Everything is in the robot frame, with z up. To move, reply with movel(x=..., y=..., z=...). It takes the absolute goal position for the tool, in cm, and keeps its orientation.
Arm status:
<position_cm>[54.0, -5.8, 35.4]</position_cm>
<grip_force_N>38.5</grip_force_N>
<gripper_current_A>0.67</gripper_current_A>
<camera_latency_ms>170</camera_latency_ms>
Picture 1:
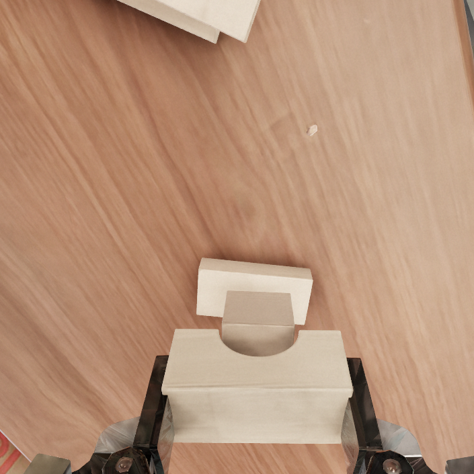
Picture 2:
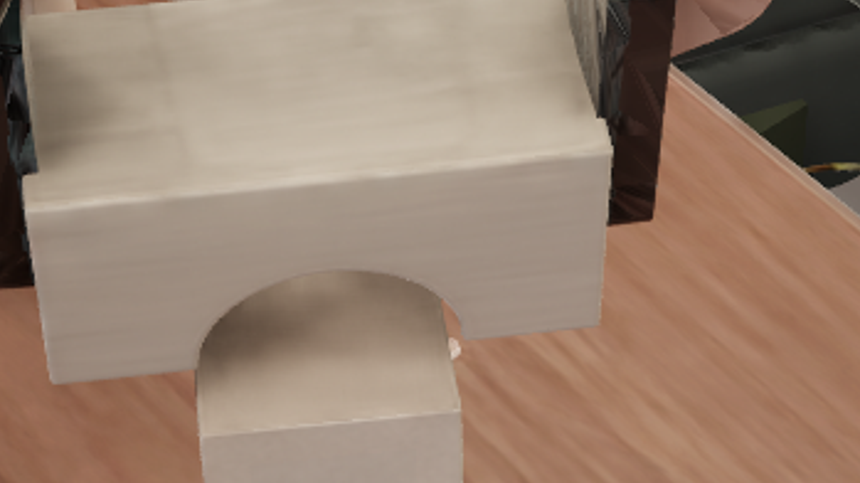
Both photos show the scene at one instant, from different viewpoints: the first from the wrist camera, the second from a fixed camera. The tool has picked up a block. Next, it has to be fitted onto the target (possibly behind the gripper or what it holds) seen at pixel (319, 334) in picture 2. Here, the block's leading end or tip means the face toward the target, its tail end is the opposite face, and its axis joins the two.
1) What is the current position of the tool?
[54.0, -5.8, 35.4]
